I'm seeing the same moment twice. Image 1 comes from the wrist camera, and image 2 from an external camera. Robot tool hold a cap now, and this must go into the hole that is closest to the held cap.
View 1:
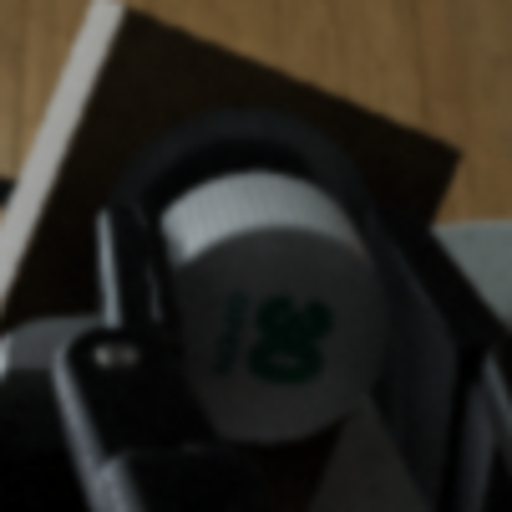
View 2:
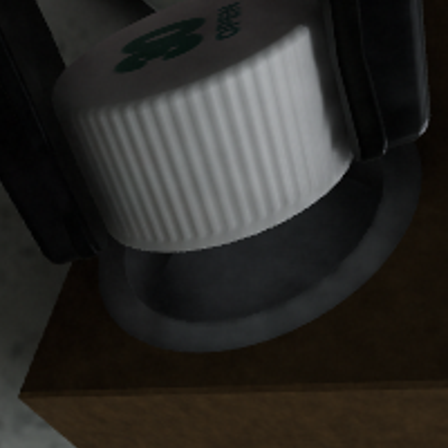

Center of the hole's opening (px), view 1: (238,256)
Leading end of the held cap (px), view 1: (251,279)
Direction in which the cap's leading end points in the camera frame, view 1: [-0.04, -0.32, 0.95]
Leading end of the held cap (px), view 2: (223,176)
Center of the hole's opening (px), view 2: (243,212)
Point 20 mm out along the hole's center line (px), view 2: (171,67)
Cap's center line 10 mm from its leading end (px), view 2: (198,92)
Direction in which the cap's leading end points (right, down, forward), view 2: [0.33, 0.70, 0.63]
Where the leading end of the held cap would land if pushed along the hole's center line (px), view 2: (237,204)
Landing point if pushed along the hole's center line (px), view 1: (241,270)
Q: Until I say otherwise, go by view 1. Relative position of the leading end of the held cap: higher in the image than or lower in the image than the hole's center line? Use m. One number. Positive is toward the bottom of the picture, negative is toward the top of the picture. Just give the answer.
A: 0.0019
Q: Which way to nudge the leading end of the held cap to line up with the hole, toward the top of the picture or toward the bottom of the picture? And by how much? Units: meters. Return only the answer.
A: 0.0019 m up
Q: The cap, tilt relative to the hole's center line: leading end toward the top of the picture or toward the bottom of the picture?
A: Up
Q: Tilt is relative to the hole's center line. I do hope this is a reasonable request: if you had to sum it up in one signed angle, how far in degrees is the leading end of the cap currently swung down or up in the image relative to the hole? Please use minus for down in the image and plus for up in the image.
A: +10°
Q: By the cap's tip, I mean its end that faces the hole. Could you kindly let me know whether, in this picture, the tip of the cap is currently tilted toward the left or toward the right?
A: The tip is tilted toward the right.
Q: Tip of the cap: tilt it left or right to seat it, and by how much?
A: Left by 8°
